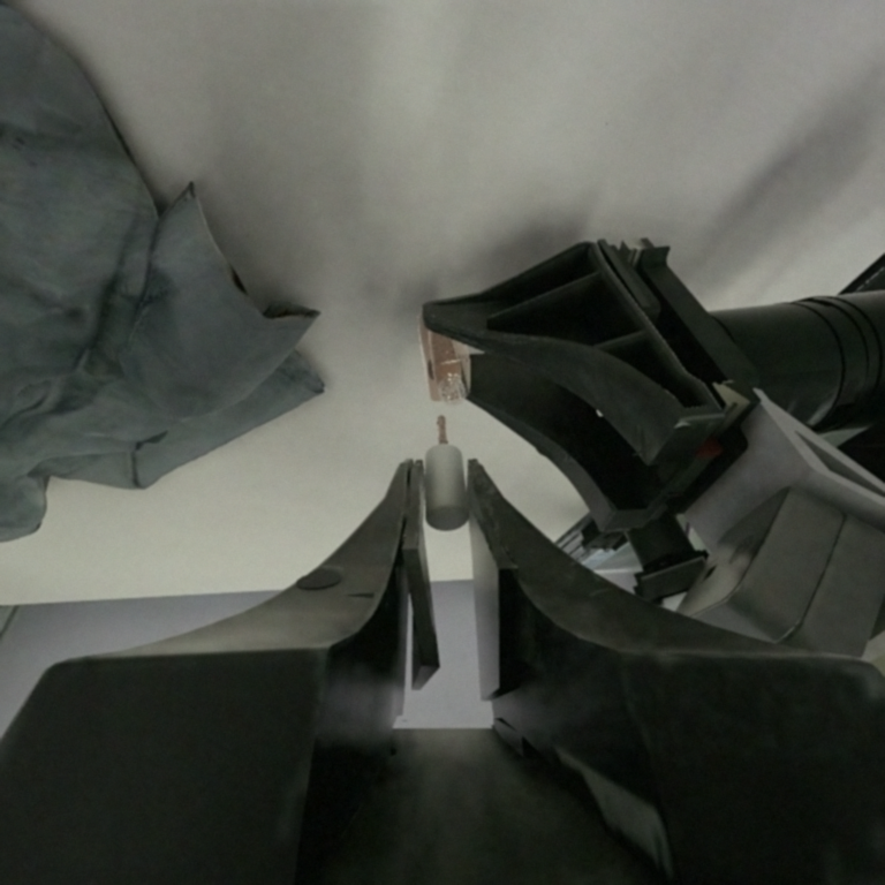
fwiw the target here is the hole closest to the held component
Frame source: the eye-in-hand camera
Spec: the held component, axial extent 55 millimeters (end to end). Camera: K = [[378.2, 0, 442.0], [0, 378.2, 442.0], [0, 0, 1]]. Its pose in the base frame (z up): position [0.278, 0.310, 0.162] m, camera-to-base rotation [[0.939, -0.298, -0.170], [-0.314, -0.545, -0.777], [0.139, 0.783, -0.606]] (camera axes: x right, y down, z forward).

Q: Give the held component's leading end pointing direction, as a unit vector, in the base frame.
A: [0.04, -0.19, -0.98]
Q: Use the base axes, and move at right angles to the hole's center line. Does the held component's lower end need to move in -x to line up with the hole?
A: no
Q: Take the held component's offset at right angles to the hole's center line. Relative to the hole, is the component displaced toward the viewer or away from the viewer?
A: Away from the viewer
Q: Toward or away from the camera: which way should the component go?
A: Toward the camera
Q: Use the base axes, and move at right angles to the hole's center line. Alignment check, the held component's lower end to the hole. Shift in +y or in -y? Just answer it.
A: +y
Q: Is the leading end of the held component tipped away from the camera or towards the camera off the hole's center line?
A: away
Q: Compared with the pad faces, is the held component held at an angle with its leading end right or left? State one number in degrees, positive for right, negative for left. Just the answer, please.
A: -1.4
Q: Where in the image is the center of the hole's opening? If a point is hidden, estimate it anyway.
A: (453, 399)
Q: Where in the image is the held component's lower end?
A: (441, 417)
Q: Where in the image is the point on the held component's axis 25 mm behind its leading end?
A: (443, 458)
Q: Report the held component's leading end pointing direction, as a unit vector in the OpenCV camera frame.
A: [-0.04, -0.68, 0.74]
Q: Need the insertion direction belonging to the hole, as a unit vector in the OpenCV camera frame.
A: [-0.14, -0.78, 0.61]
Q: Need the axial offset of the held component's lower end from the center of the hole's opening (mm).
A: 6.4
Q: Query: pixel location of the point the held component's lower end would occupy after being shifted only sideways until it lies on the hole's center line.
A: (455, 409)
